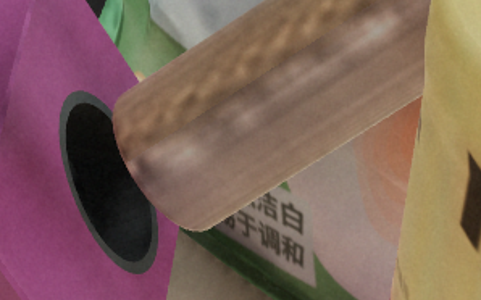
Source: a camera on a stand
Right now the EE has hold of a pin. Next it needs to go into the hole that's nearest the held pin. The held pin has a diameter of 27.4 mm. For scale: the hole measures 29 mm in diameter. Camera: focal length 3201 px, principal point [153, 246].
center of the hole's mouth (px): [109, 182]
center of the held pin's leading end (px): [160, 164]
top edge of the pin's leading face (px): [119, 96]
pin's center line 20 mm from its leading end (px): [251, 106]
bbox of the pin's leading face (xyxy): [108, 95, 211, 234]
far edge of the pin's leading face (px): [191, 152]
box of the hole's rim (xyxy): [65, 102, 151, 262]
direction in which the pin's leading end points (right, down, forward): [-0.76, 0.48, 0.43]
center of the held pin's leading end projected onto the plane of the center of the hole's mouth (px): [111, 183]

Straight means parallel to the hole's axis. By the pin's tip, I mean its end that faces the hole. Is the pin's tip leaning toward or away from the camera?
It's leaning away from the camera.

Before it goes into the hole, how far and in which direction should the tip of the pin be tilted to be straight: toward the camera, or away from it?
3° toward the camera

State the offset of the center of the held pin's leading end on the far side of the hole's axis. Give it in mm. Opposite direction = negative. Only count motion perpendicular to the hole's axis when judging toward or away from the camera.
0.4

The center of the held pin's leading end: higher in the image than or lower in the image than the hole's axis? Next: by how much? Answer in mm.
lower, 0.3 mm

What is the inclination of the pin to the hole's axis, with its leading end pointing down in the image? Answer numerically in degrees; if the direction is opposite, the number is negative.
11

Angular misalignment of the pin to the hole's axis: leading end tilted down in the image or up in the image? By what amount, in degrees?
down, 11 degrees
